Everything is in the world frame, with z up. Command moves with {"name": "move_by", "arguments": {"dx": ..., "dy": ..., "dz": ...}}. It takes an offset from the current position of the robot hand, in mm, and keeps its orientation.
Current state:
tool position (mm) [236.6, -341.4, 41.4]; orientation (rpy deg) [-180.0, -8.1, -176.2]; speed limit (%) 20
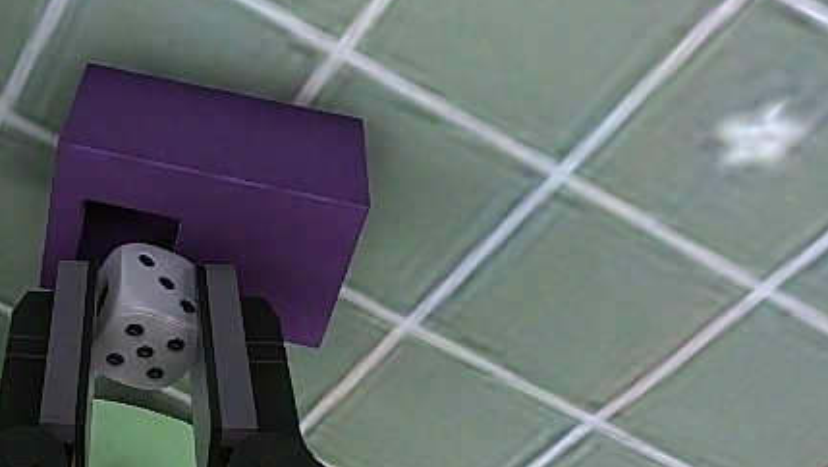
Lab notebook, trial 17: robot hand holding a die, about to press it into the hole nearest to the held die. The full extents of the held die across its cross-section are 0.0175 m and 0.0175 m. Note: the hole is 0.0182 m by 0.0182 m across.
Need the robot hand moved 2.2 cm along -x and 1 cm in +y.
{"name": "move_by", "arguments": {"dx": -22.0, "dy": 10.0, "dz": 0.0}}

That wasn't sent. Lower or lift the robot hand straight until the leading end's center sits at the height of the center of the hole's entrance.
{"name": "move_by", "arguments": {"dx": 0.0, "dy": 0.0, "dz": -2.4}}
